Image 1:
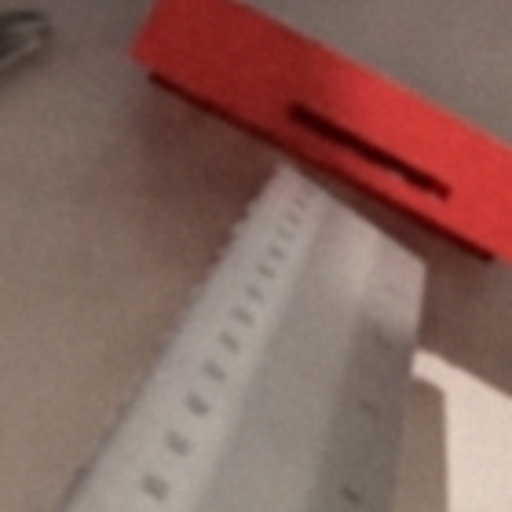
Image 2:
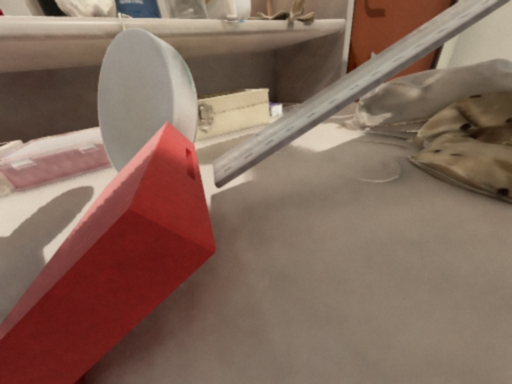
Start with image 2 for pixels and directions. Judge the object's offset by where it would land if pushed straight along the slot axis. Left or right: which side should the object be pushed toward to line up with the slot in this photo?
left
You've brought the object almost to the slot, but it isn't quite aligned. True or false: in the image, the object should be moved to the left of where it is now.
True
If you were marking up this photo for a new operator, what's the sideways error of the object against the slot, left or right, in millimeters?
Right, 11 mm
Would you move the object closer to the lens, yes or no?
Yes
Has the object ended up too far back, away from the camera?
Yes
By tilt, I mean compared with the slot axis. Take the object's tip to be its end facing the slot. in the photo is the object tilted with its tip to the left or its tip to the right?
left
